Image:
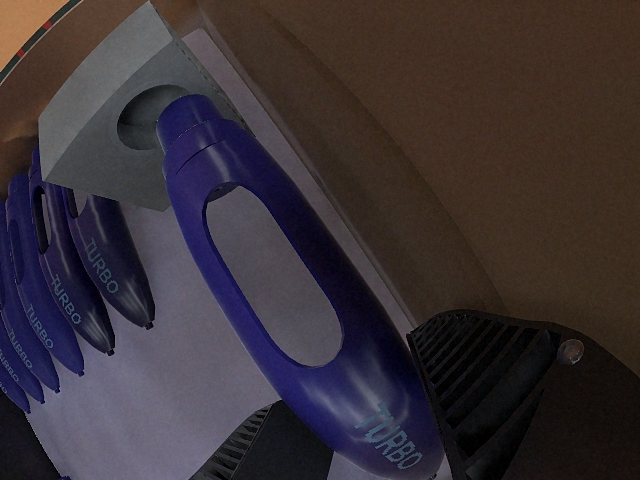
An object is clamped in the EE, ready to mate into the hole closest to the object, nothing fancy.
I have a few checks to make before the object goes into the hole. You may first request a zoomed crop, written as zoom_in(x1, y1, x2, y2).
zoom_in(0, 0, 360, 360)
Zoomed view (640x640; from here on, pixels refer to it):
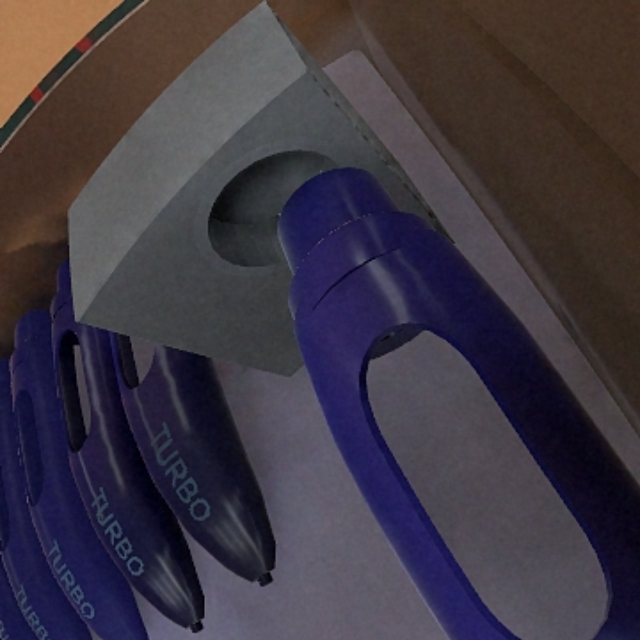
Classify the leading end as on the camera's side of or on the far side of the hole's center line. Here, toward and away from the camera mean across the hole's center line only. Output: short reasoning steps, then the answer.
Leading end at [330, 211], hole at [278, 212]
Gap along the axis ≈ 2.7 mm
Pushed straight in, it lands at [325, 203]
Its miss has a component of 15.1 px away from the camera
Scale that way ≈ 3.18 px/mm
Offset = 15.1 / 3.18 = 4.7 mm
Final answer: Far side
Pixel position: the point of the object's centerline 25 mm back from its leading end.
[376, 294]
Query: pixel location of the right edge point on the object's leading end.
[381, 185]
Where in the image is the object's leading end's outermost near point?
[314, 173]
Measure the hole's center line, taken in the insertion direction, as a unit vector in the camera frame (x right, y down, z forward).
[-0.56, -0.82, 0.13]
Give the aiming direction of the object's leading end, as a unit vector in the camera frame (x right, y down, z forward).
[-0.56, -0.81, 0.15]
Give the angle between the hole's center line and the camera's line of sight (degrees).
45
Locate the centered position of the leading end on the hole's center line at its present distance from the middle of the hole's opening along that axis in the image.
[282, 220]
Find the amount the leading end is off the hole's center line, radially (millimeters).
10.8
